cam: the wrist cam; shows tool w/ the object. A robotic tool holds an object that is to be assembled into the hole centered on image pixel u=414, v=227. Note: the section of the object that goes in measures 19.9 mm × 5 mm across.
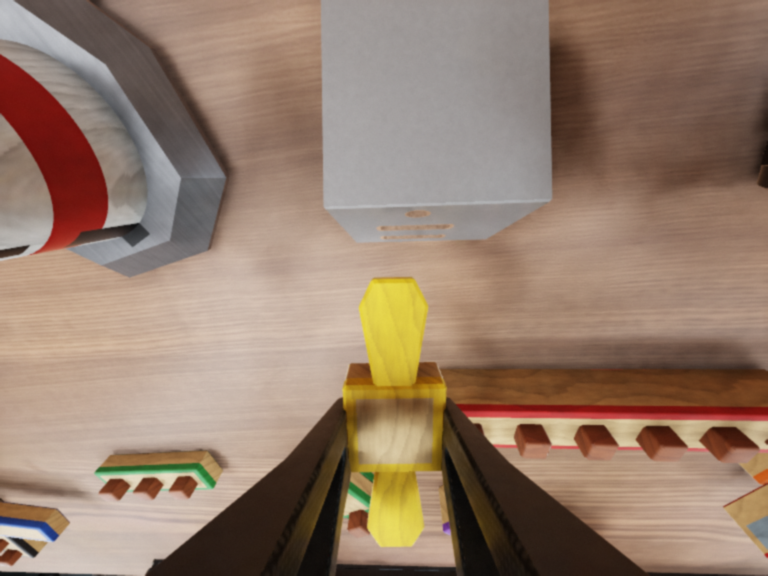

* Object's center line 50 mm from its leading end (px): [394, 430]
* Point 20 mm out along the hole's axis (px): [415, 293]
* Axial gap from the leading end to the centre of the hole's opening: 15 mm
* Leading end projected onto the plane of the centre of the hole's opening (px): [392, 224]
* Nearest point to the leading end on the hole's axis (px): [415, 278]
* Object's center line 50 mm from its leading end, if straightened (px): [395, 454]

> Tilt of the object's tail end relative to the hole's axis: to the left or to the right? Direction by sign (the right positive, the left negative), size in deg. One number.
-1

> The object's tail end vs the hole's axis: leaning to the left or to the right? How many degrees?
Left, 1 deg

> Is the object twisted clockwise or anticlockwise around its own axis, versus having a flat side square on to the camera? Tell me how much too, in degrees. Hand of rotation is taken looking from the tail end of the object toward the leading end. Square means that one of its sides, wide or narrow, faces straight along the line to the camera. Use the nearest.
Clockwise, 2 deg

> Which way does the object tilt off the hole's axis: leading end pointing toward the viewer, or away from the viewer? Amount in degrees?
Toward, 13 deg

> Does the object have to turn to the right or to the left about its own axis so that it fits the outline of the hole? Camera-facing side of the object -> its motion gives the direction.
Left

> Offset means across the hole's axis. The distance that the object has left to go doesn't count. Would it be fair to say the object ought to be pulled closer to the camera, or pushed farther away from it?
pushed
